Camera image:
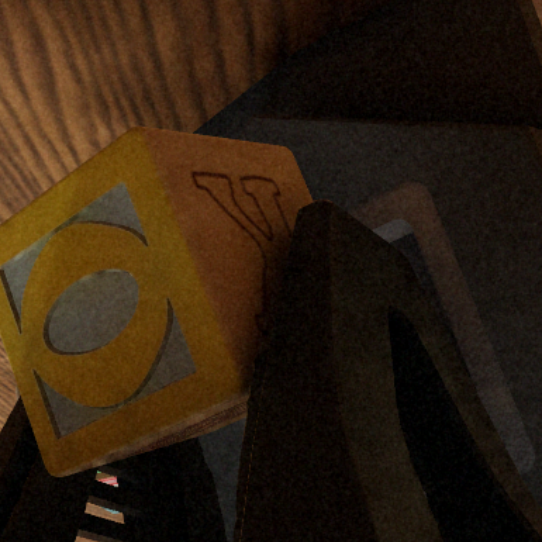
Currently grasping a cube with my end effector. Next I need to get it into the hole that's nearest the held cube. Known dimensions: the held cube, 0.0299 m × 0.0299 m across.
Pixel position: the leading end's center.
(243, 295)
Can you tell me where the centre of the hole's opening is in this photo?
(346, 367)
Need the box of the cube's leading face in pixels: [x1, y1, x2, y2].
[127, 140, 383, 436]
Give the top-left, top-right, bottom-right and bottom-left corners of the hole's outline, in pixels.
(219, 300), (406, 214), (499, 447), (291, 505)
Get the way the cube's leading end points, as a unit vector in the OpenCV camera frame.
[0.62, -0.06, 0.79]
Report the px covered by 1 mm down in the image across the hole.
6.5
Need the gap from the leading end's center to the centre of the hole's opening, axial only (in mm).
27
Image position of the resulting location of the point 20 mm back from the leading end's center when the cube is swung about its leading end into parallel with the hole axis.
(151, 304)
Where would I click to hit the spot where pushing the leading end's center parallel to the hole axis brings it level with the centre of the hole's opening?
(333, 285)
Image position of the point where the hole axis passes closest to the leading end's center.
(257, 390)
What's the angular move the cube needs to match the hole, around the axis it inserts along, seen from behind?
3 degrees clockwise
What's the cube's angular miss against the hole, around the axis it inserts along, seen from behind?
3 degrees counterclockwise
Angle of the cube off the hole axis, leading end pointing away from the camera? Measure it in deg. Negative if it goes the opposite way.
-1
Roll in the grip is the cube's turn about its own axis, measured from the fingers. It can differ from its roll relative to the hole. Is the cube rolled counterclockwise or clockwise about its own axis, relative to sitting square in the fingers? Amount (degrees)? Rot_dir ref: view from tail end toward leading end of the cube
2° counterclockwise
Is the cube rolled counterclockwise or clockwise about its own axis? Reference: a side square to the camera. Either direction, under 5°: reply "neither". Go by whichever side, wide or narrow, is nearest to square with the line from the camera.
Counterclockwise
